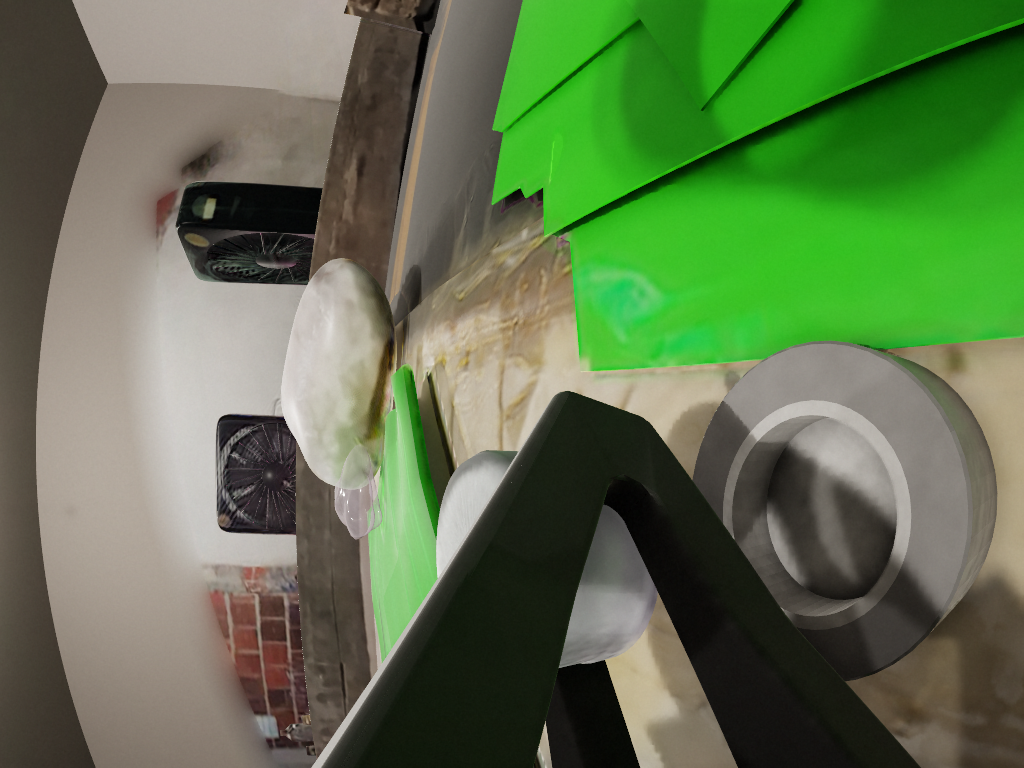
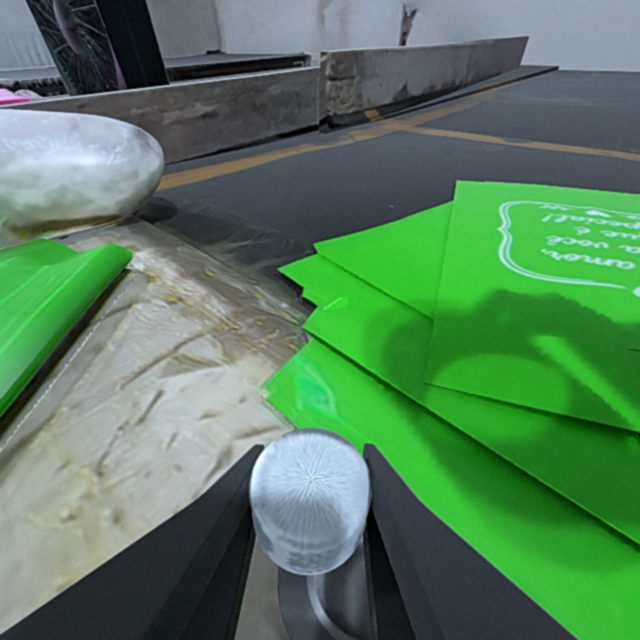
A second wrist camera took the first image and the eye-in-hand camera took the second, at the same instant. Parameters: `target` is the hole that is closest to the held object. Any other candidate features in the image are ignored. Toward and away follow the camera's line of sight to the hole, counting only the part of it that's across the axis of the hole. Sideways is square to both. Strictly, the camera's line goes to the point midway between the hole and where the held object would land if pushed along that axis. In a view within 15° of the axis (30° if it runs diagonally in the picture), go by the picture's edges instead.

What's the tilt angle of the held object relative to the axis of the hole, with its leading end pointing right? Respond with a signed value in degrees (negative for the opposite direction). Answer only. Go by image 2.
-4
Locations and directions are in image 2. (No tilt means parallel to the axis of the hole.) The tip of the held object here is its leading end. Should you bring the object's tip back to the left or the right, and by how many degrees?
The right, 4°
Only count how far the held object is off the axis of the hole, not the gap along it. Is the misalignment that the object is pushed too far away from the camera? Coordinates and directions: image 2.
Yes
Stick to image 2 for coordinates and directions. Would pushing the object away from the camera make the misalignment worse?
Yes
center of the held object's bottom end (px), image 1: (585, 556)
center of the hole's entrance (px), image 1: (806, 517)
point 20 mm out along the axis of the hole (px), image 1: (727, 535)
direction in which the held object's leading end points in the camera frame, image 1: [0.89, 0.09, 0.45]
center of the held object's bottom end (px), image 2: (309, 507)
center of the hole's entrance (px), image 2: (364, 572)
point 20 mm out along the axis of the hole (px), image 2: (367, 551)
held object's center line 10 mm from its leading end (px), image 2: (310, 492)
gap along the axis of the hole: 31.4 mm
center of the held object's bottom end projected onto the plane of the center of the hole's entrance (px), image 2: (314, 546)
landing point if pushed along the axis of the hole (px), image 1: (727, 532)
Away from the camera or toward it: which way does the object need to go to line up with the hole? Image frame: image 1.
toward
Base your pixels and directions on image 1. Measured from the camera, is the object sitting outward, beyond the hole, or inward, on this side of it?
Outward
